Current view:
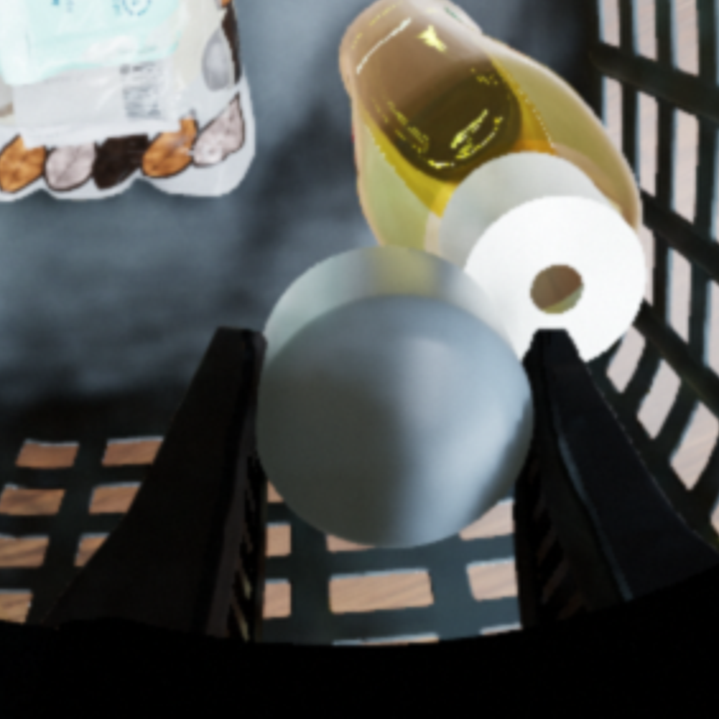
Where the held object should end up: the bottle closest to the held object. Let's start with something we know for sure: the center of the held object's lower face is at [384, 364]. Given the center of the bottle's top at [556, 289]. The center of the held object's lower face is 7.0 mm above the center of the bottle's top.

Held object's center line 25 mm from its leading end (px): [398, 448]
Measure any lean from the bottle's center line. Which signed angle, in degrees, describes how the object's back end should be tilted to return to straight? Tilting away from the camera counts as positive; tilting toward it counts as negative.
+5°
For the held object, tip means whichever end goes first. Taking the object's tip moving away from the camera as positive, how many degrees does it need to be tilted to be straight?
-5°
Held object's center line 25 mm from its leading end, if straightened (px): [399, 464]
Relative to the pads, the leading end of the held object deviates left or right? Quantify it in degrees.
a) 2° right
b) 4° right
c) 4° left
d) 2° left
d
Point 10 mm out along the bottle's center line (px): [573, 318]
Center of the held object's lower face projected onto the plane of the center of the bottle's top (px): [381, 341]
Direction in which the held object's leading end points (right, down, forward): [-0.08, -0.14, 0.99]
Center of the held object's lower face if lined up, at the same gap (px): [568, 309]
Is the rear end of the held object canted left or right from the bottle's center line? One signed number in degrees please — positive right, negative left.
1
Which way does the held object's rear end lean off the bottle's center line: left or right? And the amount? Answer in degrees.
Right, 1°
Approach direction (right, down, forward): [-0.08, -0.23, 0.97]
